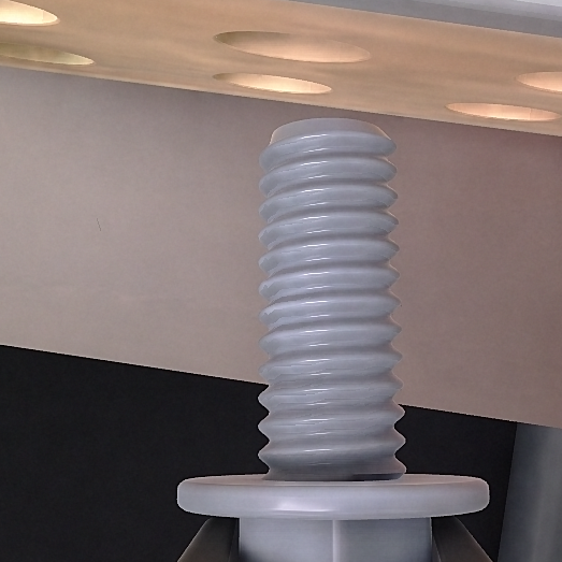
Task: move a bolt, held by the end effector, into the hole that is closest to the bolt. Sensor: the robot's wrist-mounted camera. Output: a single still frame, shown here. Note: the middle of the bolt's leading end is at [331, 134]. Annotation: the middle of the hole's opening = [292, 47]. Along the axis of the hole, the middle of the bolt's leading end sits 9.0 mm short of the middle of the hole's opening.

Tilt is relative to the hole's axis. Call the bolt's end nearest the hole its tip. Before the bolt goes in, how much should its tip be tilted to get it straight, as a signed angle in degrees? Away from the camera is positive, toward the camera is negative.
-13°

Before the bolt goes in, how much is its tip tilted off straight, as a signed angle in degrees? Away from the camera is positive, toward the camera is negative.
+13°

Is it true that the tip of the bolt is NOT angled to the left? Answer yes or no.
no

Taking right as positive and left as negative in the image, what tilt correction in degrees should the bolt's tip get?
7°

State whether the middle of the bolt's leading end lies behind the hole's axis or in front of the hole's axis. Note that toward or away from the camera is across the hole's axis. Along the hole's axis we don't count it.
Behind

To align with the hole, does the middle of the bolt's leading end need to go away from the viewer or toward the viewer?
Toward

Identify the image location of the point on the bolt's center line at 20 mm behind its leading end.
[333, 306]

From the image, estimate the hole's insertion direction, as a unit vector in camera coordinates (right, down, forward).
[0.11, -0.99, -0.01]

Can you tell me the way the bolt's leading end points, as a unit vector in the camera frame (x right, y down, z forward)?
[-0.01, -0.98, 0.21]

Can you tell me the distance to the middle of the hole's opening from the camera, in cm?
11.1 cm

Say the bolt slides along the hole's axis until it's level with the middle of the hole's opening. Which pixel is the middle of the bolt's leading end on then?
[340, 57]

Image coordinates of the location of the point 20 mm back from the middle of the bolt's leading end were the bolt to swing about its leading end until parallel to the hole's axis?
[311, 306]
